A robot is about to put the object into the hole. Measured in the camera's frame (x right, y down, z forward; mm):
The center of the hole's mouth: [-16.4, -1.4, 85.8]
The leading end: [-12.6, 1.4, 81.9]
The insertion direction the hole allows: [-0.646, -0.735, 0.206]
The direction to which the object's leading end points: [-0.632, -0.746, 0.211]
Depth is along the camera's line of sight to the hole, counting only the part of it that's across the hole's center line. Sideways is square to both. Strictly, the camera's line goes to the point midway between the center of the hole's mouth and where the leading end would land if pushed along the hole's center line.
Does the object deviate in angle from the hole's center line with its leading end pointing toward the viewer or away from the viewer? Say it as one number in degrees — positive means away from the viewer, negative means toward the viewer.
0
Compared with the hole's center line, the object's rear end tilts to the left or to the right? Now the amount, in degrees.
1° left
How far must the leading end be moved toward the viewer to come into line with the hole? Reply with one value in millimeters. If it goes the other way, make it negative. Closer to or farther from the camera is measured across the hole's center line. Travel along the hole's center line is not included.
-3.0
